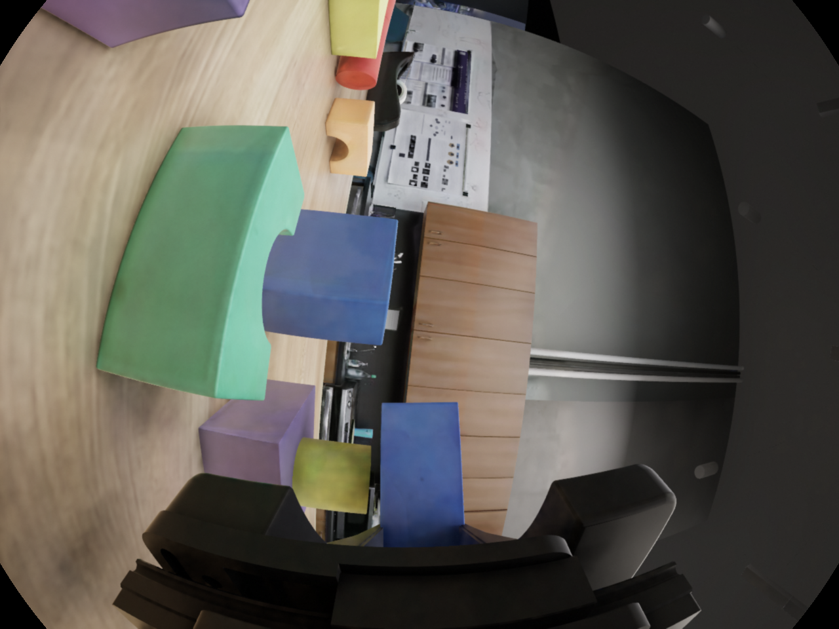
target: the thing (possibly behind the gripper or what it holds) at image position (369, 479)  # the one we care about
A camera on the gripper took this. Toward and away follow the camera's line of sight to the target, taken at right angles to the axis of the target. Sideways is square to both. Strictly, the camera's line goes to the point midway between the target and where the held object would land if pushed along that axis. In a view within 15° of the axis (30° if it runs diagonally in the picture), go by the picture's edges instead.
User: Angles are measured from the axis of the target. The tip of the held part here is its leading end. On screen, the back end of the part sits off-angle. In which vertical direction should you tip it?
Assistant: Down

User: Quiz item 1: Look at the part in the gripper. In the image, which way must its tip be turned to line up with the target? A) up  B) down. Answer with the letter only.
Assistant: A

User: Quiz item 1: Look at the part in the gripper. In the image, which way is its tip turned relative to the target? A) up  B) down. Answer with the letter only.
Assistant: B

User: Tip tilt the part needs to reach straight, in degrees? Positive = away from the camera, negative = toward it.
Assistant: -9°

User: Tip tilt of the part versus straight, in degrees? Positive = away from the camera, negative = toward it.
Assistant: +9°

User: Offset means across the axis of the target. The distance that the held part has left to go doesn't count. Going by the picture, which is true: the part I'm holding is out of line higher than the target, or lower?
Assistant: lower
